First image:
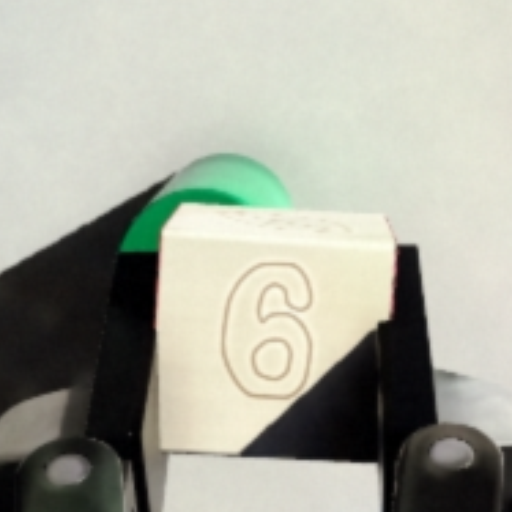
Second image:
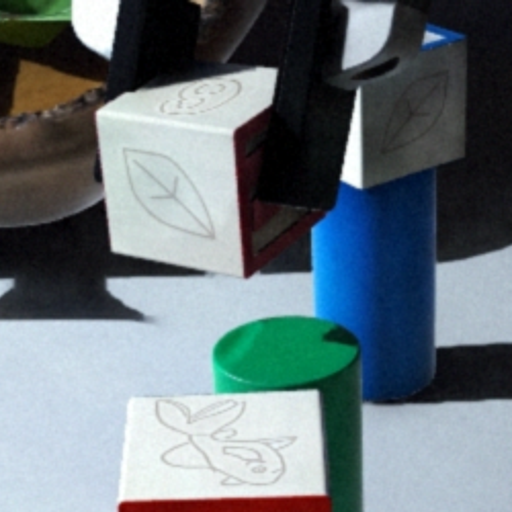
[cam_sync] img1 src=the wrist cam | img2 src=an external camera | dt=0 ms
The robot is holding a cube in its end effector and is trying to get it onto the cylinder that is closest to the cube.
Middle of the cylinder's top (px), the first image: (199, 276)
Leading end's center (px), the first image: (277, 305)
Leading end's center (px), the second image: (218, 236)
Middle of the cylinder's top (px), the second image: (285, 348)
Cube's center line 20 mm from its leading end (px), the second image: (211, 141)
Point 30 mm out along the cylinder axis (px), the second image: (281, 208)
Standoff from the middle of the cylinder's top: 22 mm
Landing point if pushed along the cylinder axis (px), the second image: (223, 336)
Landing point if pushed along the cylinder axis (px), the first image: (282, 275)
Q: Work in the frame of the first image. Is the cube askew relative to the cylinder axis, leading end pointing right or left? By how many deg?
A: 1° left
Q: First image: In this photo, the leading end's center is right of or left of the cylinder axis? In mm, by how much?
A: 14 mm right
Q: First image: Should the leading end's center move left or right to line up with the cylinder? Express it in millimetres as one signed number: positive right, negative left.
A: -14
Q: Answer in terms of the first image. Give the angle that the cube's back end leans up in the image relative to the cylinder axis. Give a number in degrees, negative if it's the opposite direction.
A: 2
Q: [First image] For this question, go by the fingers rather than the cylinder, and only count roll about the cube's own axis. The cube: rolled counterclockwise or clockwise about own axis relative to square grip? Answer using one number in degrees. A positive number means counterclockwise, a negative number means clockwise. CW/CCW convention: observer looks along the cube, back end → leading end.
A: -5
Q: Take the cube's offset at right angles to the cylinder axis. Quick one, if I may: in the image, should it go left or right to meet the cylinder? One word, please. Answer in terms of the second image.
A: right
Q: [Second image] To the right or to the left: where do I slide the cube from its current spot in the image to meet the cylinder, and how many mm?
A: To the right, 12 mm
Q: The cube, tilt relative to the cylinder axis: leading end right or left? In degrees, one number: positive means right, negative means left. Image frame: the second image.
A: 1
